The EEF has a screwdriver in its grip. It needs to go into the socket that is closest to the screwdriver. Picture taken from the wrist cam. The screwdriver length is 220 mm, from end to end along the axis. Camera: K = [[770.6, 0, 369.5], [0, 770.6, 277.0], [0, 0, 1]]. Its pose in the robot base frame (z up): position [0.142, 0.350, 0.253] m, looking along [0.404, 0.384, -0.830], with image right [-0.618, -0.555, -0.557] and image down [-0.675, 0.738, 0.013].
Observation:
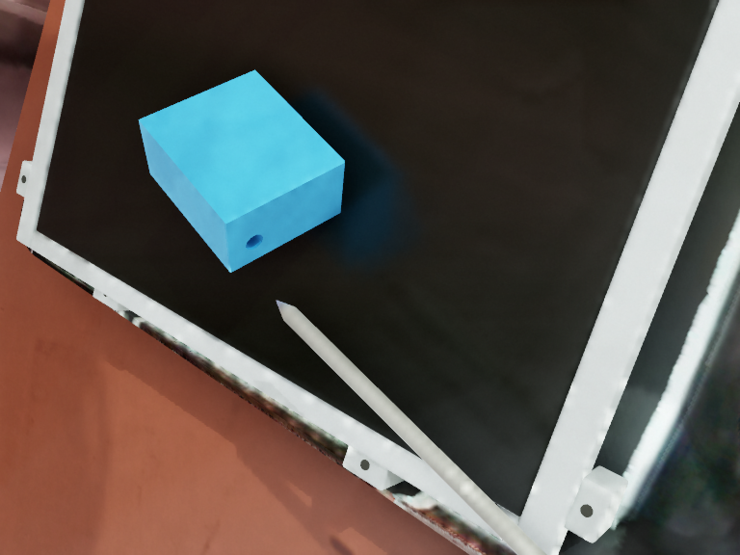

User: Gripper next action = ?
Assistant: Tilt the screwdriver's tail end 5° left, pivoting on its leading end. Shift the screwdriver 5.6 mm right and 4.2 mm away from the camera. Then push it straight in.
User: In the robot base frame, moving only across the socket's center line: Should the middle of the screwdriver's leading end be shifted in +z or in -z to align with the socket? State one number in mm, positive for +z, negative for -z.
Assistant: -6.5
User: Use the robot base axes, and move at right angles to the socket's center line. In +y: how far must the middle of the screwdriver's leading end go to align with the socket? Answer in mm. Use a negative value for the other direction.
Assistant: -2.6
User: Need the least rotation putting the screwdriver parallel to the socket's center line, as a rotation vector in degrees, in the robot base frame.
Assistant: [0, 4, -3]
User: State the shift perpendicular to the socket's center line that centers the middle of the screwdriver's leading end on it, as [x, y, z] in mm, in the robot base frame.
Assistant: [0.0, -2.6, -6.5]
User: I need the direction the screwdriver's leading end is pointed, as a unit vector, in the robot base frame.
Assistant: [1.00, 0.06, 0.07]
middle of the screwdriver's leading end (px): (275, 299)
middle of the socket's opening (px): (254, 242)
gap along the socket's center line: 20.4 mm
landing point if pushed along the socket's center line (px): (233, 248)
